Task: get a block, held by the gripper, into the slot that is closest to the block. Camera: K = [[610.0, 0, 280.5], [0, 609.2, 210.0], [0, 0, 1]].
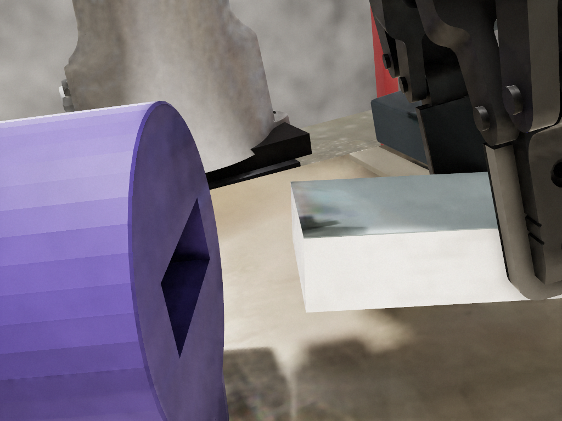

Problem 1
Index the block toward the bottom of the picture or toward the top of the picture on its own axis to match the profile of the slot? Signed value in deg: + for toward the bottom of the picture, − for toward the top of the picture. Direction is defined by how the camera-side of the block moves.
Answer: 6
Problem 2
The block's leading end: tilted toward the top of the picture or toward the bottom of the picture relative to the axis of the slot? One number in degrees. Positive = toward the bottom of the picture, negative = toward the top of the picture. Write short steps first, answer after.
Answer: Leading end at (297, 238)
50 mm back along its center line: (480, 229)
If it were straight, that would be at (486, 218)
The difference has a component of 9.5 px toward the bottom of the picture
At about 3.74 px/mm, that's 9.5 / 3.74 = 2.5 mm
Its tail end leans asin(2.5 / 50) = 3° that way, so its leading end points toward the top of the picture
So: -3
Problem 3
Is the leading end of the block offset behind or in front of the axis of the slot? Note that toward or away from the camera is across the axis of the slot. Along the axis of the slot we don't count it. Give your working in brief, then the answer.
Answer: Leading end at (297, 238), slot at (189, 269)
Gap along the axis ≈ 33.4 mm
Pushed straight in, it lands at (176, 251)
Its miss has a component of 10.9 px toward the viewer
Scale that way ≈ 0.9 px/mm
Offset = 10.9 / 0.9 = 12.1 mm
So: in front
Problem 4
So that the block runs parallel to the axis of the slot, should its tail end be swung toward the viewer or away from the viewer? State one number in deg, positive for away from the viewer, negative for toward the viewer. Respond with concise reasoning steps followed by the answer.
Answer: Leading end at (297, 238)
50 mm back along its center line: (480, 229)
If it were straight, that would be at (486, 218)
The difference has a component of 5.4 px away from the viewer
At about 0.88 px/mm, that's 5.4 / 0.88 = 6.1 mm
Its tail end leans asin(6.1 / 50) = 7° that way, so its leading end points toward the viewer
So: -7
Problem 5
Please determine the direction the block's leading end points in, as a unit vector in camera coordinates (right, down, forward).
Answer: [-1.00, 0.05, -0.03]
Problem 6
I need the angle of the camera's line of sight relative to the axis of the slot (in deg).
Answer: 76
